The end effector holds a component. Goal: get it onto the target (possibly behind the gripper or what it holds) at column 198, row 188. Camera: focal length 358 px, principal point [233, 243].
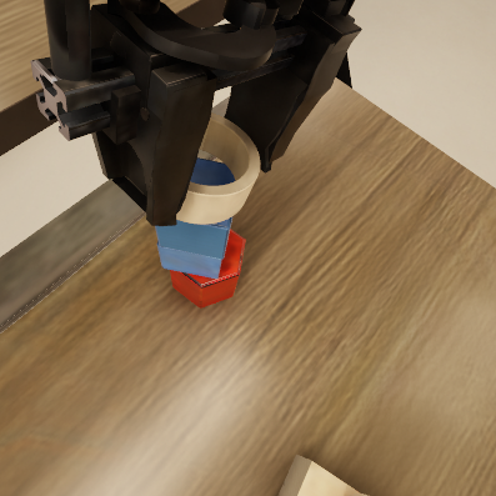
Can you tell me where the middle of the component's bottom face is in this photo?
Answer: [193, 179]
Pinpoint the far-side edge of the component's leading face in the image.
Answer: [192, 141]
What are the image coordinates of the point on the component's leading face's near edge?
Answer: [194, 224]
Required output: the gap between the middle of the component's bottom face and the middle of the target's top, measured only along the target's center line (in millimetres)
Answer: 8 mm
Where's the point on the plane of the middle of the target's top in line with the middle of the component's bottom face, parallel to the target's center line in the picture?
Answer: [193, 191]
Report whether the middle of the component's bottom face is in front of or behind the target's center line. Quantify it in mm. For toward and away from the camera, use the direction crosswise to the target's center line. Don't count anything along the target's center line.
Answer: In front, 1 mm
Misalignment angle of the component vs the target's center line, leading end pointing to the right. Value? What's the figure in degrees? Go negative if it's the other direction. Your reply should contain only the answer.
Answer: -12
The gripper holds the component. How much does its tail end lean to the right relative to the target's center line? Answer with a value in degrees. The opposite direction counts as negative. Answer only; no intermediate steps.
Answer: 12
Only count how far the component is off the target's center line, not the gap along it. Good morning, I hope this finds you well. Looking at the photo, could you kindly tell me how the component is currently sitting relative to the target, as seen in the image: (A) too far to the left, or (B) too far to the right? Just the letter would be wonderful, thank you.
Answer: A
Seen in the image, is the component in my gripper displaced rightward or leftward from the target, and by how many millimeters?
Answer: Leftward, 2 mm
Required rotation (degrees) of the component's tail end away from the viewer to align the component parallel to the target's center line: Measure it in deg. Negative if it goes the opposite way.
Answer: -9
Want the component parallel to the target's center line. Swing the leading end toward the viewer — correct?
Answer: No
